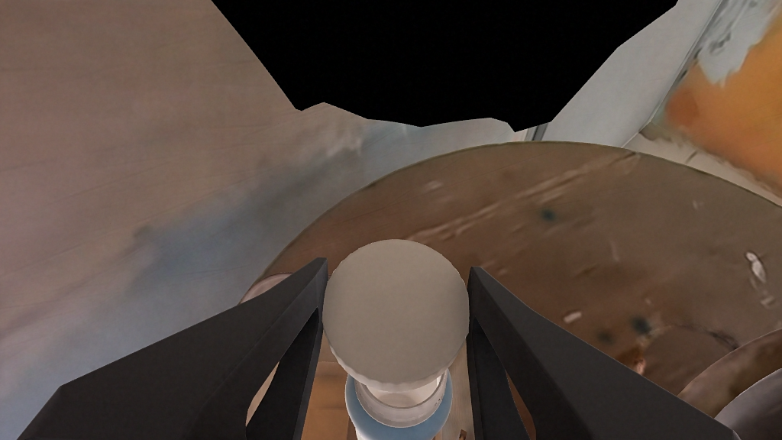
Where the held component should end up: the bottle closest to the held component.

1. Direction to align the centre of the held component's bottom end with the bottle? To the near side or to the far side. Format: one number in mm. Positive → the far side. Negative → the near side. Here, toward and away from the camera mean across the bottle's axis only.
2.2

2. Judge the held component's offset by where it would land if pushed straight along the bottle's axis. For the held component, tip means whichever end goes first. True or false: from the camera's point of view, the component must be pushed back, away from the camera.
True

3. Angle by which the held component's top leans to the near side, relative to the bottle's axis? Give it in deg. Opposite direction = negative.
6

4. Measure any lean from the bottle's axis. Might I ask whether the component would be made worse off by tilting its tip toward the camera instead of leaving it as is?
No

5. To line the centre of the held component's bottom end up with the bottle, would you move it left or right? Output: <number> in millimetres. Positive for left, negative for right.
-3.5

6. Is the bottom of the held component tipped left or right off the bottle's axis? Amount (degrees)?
0°

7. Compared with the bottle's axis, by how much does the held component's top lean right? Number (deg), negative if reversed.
0
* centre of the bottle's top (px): [401, 363]
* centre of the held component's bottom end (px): [395, 319]
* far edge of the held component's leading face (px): [401, 257]
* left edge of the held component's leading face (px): [327, 313]
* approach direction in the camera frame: [-0.02, 0.57, 0.82]
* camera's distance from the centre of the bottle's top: 18.6 cm
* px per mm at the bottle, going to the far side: 2.6
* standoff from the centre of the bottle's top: 48.2 mm
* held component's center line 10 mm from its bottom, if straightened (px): [396, 305]
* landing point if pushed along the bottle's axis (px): [392, 368]
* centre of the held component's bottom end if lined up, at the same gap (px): [407, 314]
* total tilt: 6°
